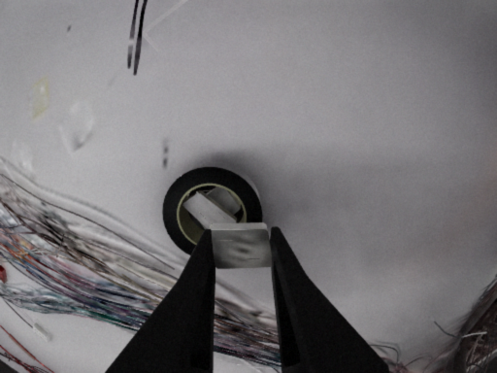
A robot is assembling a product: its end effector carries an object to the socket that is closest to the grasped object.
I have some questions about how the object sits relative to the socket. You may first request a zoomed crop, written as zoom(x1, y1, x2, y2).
zoom(150, 120, 360, 330)
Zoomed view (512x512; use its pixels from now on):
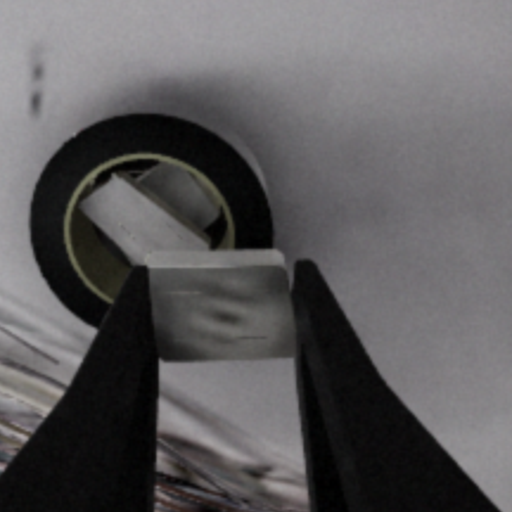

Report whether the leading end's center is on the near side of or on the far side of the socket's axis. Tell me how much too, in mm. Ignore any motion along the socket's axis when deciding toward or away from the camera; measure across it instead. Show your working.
Leading end at (224, 295), socket at (147, 238)
Gap along the axis ≈ 19.5 mm
Pushed straight in, it lands at (225, 257)
Its miss has a component of 4.1 px to the far side
Scale that way ≈ 4.05 px/mm
Offset = 4.1 / 4.05 = 1.0 mm
So: far side, 1.0 mm
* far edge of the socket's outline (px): (136, 309)
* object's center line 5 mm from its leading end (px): (224, 307)
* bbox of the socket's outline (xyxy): [70, 158, 229, 309]
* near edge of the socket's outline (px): (161, 159)
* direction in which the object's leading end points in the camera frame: [-0.03, -0.22, 0.97]
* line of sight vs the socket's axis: 22°
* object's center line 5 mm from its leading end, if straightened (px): (224, 307)
